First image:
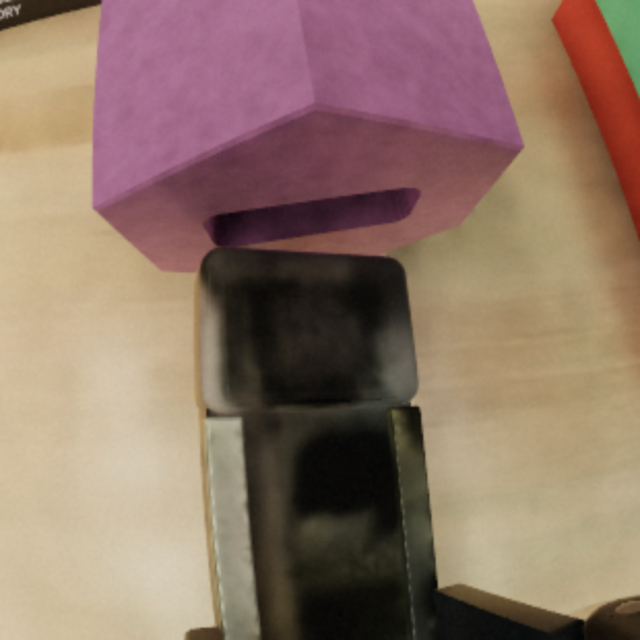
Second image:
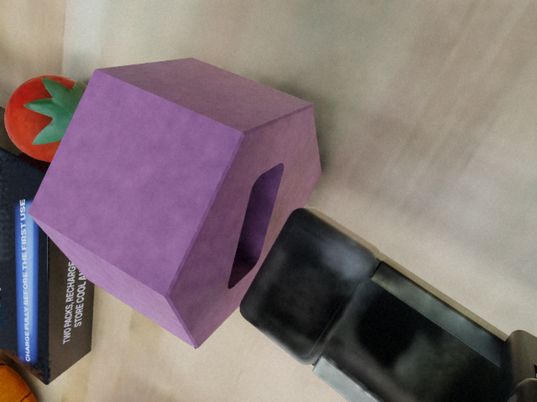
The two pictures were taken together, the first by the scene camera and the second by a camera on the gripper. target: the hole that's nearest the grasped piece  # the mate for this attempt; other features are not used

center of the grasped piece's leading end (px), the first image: (300, 261)
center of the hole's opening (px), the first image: (313, 219)
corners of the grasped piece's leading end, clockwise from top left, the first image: (210, 238), (405, 253), (370, 278), (198, 268)
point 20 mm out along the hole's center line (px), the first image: (329, 314)
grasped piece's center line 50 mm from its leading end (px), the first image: (319, 526)
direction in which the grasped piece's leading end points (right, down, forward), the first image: [-0.09, -0.93, 0.36]
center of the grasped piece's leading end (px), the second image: (272, 255)
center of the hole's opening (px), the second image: (255, 227)
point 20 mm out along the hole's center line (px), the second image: (309, 254)
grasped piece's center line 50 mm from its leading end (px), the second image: (412, 356)
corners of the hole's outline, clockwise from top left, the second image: (253, 179), (286, 159), (257, 263), (225, 294)
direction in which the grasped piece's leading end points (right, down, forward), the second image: [-0.78, -0.52, 0.35]
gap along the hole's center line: 9 mm
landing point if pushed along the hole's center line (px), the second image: (247, 242)
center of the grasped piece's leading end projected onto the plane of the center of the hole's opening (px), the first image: (293, 215)
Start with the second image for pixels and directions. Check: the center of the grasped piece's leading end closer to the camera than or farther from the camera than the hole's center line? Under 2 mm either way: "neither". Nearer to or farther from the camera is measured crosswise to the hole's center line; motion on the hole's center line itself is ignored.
neither
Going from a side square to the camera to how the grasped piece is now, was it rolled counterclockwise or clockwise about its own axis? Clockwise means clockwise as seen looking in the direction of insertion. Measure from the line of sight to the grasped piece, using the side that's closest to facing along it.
counterclockwise
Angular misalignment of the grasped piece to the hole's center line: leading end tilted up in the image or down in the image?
up
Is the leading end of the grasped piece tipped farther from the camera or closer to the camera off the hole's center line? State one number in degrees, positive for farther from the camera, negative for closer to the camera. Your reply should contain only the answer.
1
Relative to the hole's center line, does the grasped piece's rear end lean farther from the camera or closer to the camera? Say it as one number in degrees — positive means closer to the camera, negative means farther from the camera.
1
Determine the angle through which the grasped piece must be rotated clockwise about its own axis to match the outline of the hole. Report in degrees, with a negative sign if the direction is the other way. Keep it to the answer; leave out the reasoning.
-19
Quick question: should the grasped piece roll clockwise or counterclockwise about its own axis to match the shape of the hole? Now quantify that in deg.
counterclockwise, 19°
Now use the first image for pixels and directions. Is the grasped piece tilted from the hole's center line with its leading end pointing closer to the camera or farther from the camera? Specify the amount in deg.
farther, 6°
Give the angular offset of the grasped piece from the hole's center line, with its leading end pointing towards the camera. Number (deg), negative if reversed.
-6
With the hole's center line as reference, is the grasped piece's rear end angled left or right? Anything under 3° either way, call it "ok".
left
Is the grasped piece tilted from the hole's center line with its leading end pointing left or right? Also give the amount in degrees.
right, 6°
